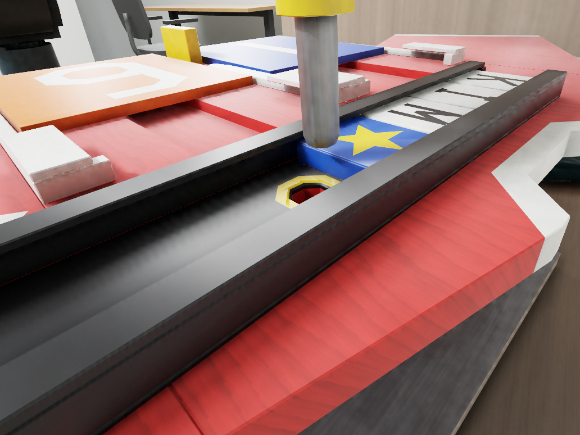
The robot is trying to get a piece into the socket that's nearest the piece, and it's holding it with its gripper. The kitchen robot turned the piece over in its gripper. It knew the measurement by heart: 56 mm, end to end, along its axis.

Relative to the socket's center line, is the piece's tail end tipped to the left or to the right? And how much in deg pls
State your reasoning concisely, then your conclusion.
Bottom at (321, 142)
30 mm back along its center line: (315, 12)
If it were straight, that would be at (317, 12)
The difference has a component of 2.1 px to the left
At about 4.69 px/mm, that's 2.1 / 4.69 = 0.4 mm
Its tail end leans asin(0.4 / 30) = 1° that way, so its bottom points to the right
=> Left, 1 degree
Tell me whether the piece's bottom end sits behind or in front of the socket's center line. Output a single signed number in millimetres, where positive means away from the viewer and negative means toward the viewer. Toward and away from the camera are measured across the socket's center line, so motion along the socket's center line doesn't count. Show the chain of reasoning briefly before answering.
Bottom at (321, 142), socket at (311, 191)
Gap along the axis ≈ 11.0 mm
Pushed straight in, it lands at (323, 180)
Its miss has a component of 10.6 px away from the viewer
Scale that way ≈ 1.85 px/mm
Offset = 10.6 / 1.85 = 5.7 mm
=> +5.7
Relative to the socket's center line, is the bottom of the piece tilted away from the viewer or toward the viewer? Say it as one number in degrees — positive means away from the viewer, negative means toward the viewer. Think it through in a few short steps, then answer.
If it were straight, the piece would be seen about 68° from end-on
It's seen about 66° from end-on
Its tail end leans 68 - 66 = 2° toward the viewer, so its bottom points away from the viewer
=> +2
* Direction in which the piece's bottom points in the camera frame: [0.04, 0.85, 0.52]
